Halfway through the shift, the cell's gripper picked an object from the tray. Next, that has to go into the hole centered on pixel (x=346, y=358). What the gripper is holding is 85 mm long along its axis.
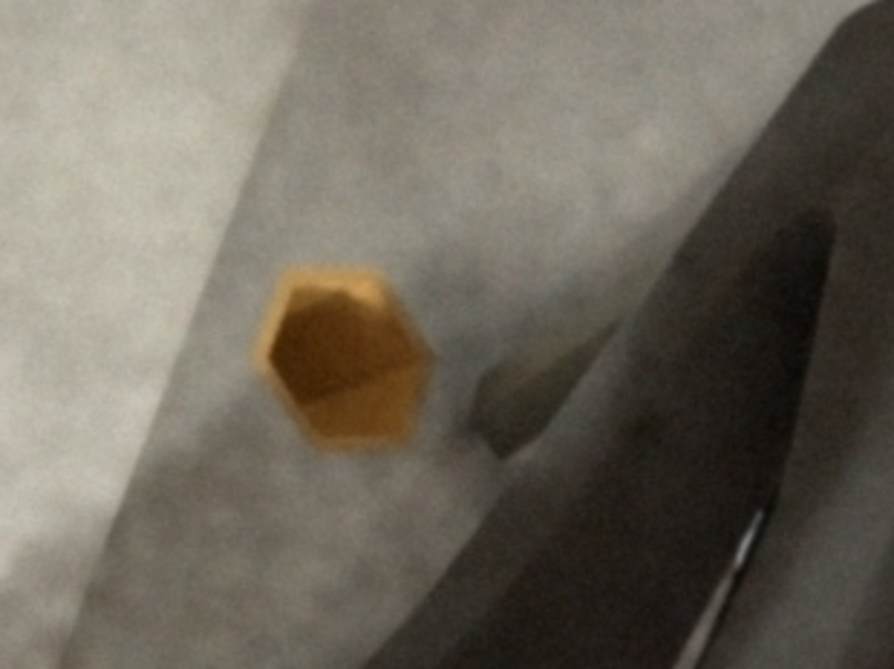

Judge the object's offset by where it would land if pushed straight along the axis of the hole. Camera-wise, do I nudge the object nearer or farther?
nearer
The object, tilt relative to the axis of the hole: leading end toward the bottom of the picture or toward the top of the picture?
Down
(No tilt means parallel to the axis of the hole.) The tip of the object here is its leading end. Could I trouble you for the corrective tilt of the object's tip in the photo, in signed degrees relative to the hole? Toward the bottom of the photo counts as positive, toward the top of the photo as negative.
-9.1°
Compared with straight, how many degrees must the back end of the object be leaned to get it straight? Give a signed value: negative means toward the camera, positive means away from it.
-5.9°
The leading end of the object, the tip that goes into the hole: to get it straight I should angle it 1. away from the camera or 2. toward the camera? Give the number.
1
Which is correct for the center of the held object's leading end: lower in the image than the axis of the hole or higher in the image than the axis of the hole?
Lower
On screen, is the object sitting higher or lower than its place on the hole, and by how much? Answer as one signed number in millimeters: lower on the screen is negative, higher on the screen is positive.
-5.8 mm
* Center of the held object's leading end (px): (509, 419)
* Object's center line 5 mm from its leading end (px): (567, 381)
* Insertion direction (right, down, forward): [-0.64, 0.34, 0.69]
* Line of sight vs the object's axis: 43.6°
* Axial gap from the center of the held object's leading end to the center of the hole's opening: 1.1 mm
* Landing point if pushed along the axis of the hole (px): (496, 423)
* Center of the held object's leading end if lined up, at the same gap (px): (359, 354)
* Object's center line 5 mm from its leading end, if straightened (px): (566, 399)
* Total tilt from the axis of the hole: 10.8°
